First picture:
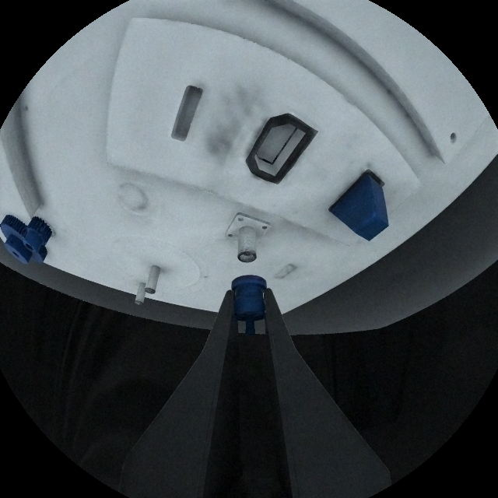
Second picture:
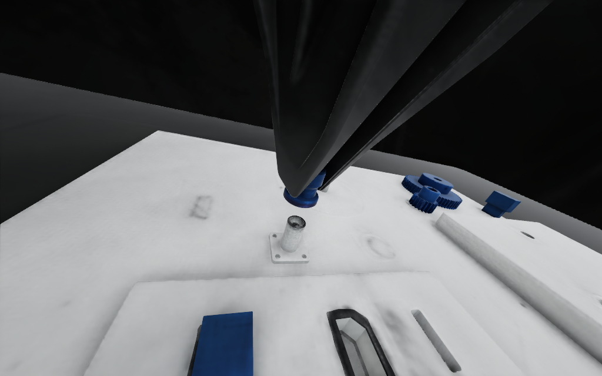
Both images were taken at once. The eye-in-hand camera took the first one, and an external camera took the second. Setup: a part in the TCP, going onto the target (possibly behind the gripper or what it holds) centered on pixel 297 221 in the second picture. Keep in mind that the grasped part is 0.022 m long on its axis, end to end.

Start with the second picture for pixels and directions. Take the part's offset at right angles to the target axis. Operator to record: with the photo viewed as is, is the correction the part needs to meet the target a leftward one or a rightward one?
Rightward
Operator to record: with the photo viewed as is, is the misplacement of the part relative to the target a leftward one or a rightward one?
Leftward
